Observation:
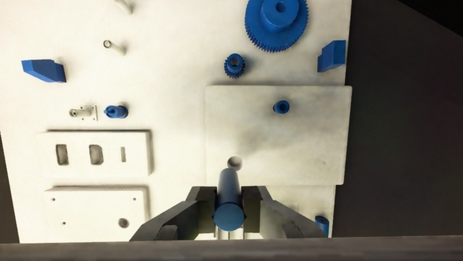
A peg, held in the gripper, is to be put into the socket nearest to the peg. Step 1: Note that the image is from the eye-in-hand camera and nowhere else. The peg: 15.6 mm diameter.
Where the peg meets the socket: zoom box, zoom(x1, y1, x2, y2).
zoom(150, 140, 250, 240)
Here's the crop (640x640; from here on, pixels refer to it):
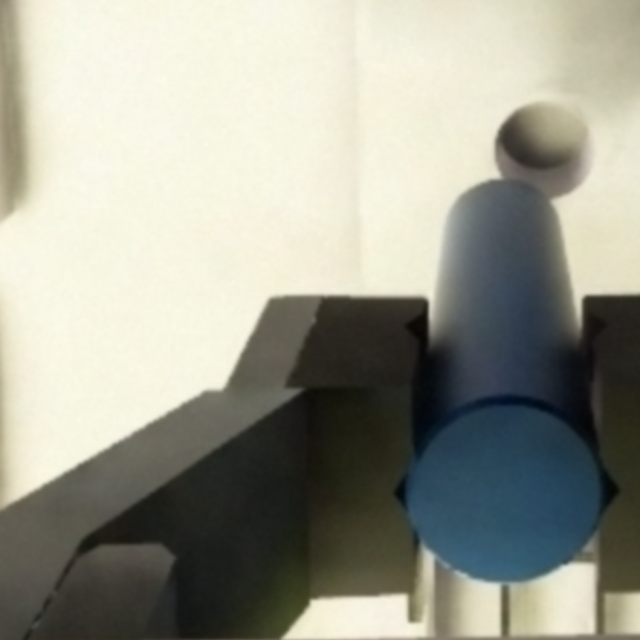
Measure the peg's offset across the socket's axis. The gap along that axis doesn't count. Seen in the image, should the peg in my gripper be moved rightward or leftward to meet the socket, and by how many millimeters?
Rightward, 6.8 mm
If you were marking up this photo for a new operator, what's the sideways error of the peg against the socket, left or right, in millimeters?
Left, 6.8 mm
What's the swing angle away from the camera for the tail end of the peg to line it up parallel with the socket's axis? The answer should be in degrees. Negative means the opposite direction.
1.2
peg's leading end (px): [502, 235]
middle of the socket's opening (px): [545, 150]
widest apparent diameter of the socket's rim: 101 px
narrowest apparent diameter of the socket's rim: 97 px
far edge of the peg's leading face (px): [505, 292]
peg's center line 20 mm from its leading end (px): [503, 310]
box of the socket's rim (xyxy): [494, 101, 595, 198]
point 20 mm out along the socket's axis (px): [550, 197]
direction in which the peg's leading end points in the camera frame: [-0.03, -0.09, 1.00]
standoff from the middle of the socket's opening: 32.9 mm
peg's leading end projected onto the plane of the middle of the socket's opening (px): [504, 150]
